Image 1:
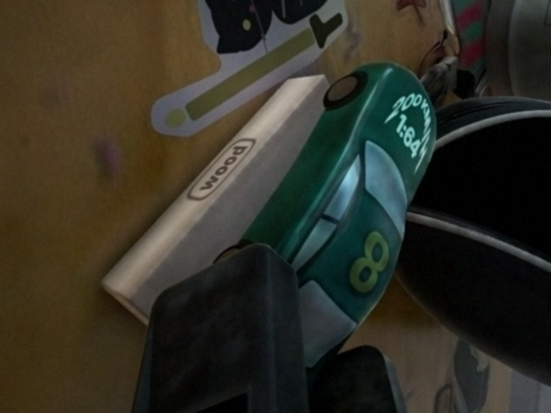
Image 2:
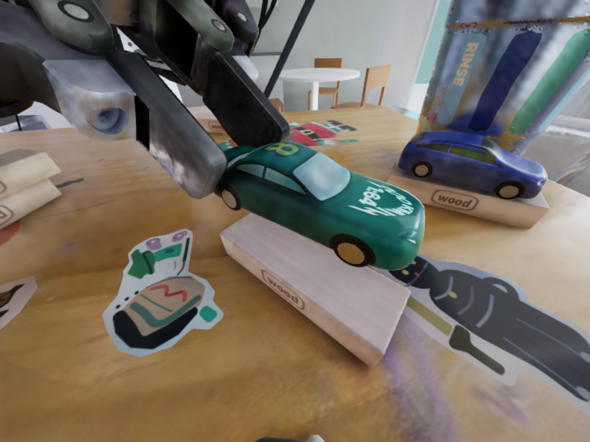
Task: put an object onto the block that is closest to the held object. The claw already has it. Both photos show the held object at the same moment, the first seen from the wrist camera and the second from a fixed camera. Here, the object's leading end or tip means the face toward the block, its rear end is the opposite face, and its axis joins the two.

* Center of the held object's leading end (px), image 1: [305, 214]
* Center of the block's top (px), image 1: [266, 206]
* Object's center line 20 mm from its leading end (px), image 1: [386, 225]
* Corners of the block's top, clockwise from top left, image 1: [324, 71], [359, 144], [196, 364], [123, 300]
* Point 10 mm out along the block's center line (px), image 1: [294, 211]
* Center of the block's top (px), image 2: [301, 257]
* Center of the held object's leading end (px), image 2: [300, 211]
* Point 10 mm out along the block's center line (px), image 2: [301, 239]
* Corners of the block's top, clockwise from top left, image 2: [217, 232], [258, 206], [412, 289], [384, 356]
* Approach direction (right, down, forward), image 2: [0.02, 0.75, 0.66]
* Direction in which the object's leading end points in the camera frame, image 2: [0.00, 0.77, 0.64]
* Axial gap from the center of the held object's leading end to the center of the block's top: 18.6 mm
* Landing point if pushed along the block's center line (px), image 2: [300, 246]
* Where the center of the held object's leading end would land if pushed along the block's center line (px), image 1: [248, 204]
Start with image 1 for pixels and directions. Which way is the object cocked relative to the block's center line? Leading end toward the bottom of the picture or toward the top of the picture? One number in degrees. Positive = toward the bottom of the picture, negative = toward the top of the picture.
+1
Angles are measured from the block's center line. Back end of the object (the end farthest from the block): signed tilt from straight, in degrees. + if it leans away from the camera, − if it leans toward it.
-2°
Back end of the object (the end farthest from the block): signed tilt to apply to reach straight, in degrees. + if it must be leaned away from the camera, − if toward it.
2°
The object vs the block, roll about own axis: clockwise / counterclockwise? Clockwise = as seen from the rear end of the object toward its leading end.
Counterclockwise
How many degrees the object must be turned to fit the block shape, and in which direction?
6° clockwise
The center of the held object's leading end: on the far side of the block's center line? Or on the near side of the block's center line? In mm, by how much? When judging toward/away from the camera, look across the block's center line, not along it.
Near side, 5.5 mm
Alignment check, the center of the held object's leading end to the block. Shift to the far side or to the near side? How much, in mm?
Far side, 5.5 mm
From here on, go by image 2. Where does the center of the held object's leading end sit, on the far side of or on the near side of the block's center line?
Far side
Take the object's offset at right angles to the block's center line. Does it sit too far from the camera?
Yes.
